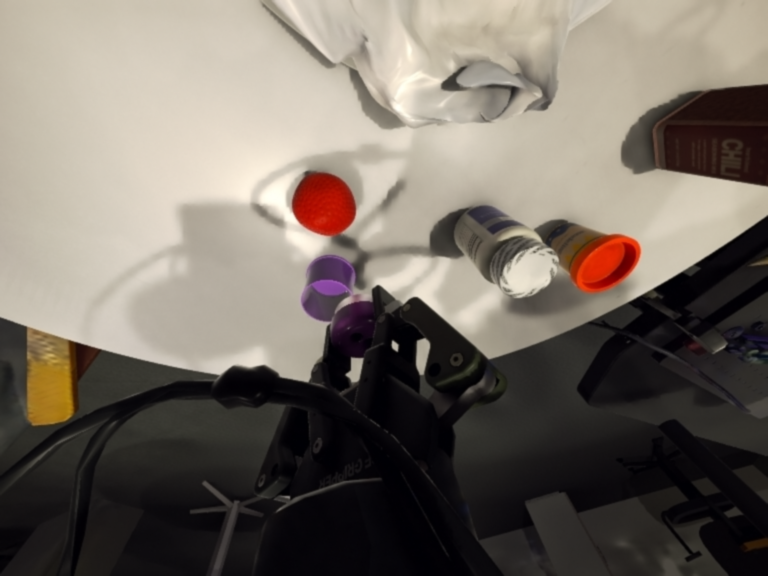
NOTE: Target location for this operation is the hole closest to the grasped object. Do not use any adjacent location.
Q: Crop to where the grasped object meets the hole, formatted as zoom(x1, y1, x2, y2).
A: zoom(260, 170, 460, 370)
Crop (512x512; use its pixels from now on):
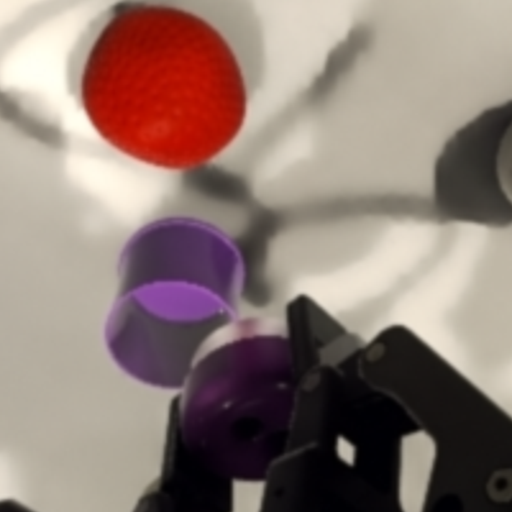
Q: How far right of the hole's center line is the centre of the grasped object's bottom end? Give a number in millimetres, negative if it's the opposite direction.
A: 26.4
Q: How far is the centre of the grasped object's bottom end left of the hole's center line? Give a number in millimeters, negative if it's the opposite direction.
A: -26.4
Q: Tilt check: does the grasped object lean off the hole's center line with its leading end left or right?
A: Left
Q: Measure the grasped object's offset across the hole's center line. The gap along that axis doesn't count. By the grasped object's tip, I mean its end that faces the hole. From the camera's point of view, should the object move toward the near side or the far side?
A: Toward the far side.
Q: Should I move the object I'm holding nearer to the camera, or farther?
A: I should move it farther.
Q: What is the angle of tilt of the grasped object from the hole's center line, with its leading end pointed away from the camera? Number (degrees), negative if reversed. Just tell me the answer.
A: -3.1
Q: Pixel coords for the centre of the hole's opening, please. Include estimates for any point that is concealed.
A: (174, 338)
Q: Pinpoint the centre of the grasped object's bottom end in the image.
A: (257, 369)
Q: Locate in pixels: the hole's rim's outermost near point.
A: (174, 284)
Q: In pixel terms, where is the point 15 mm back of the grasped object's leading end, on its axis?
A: (262, 404)
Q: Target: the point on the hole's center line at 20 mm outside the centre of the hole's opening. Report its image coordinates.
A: (168, 377)
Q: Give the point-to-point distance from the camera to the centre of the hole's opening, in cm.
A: 21.9 cm
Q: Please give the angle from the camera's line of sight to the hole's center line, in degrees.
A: 36.4
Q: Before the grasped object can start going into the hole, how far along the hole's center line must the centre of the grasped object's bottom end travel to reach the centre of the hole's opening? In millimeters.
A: 19.6 mm
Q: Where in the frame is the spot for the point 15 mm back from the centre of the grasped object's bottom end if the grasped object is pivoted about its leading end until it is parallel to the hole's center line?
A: (259, 402)
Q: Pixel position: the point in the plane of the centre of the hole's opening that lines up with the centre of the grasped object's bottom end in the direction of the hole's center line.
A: (256, 331)
